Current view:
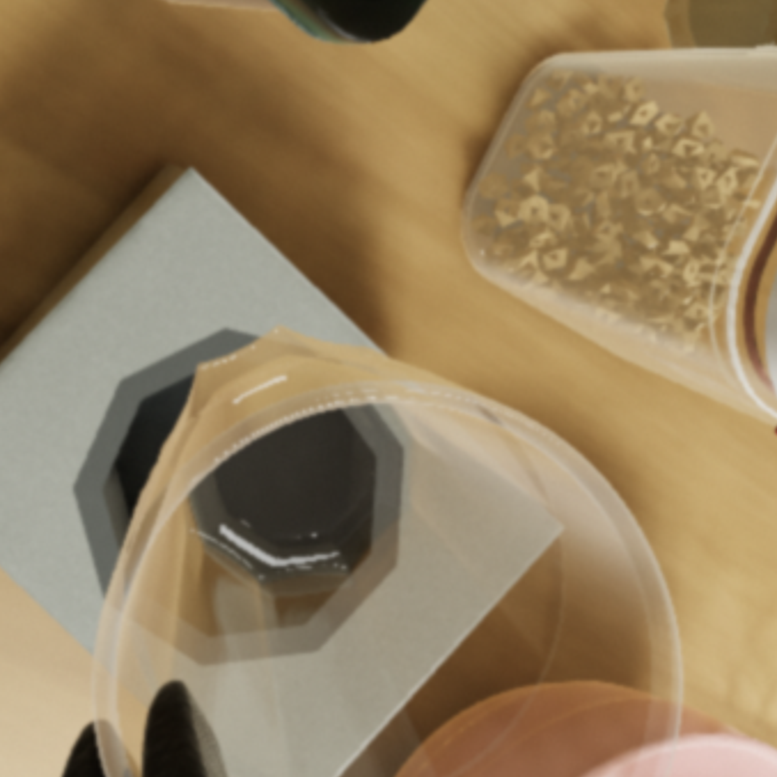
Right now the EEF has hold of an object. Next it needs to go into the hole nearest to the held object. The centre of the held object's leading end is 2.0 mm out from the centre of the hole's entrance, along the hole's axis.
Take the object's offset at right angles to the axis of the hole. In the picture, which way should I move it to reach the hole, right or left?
left
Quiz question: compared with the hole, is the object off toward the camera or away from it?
Toward it
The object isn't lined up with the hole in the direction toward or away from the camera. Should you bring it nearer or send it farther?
Farther
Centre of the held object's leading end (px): [291, 453]
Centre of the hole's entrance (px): [242, 497]
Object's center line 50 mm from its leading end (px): [315, 508]
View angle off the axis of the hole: 16°
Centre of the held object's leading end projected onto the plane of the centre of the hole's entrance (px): [291, 451]
